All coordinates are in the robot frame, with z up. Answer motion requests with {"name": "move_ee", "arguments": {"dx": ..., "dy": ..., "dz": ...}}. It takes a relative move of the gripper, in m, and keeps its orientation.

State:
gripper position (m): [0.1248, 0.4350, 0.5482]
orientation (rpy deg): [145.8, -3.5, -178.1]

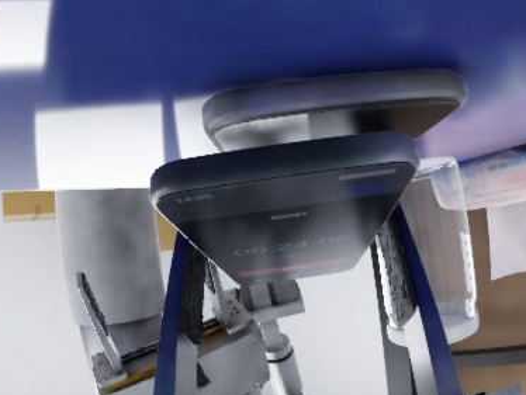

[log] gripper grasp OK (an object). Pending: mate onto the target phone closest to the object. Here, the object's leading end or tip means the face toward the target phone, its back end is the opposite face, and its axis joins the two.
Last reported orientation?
[145.8, -3.5, -178.1]
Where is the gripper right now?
[0.1248, 0.4350, 0.5482]
